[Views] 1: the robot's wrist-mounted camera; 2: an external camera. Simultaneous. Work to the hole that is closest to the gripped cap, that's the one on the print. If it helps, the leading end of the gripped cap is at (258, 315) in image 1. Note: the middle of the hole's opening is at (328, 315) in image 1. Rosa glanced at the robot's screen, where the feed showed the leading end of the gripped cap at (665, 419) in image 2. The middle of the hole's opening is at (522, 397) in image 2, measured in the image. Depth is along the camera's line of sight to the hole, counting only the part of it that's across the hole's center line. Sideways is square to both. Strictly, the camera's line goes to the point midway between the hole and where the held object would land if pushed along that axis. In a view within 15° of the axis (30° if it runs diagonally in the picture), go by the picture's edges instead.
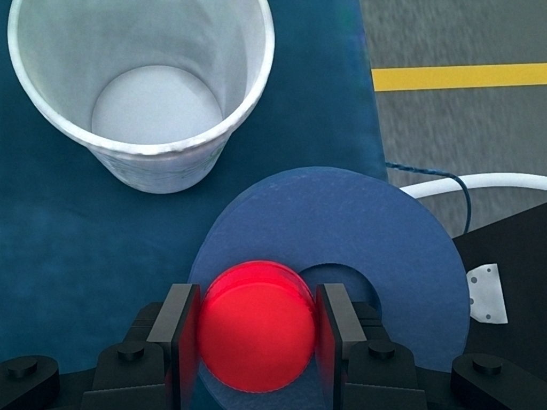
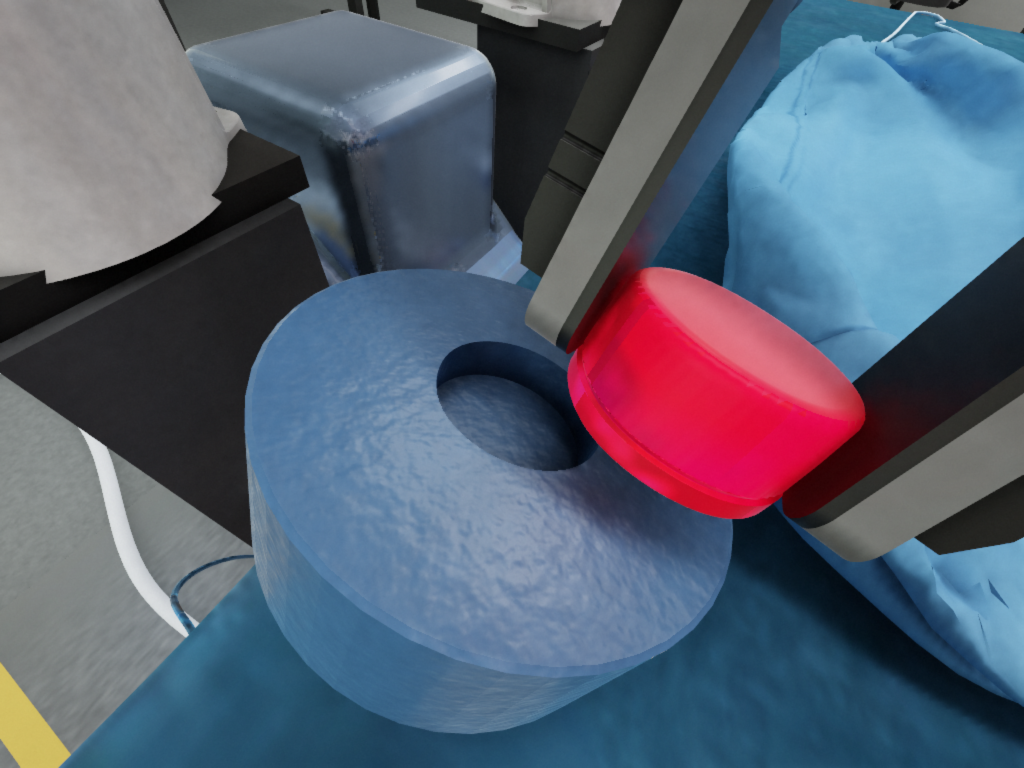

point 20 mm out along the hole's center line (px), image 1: (337, 336)
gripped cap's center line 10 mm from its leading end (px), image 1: (258, 329)
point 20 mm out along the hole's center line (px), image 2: (568, 311)
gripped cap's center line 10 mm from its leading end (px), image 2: (713, 367)
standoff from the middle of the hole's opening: 17.5 mm
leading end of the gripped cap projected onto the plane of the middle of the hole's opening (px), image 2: (605, 488)
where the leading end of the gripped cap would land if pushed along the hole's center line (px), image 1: (258, 298)
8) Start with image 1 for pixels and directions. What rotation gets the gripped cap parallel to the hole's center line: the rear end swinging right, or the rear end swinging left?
right
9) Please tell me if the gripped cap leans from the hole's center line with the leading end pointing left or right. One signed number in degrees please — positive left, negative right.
-1.6
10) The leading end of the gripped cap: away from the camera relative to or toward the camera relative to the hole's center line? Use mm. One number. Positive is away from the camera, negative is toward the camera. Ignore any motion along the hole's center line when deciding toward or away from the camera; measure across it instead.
-9.8
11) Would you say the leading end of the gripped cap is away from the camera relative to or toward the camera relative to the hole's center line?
toward
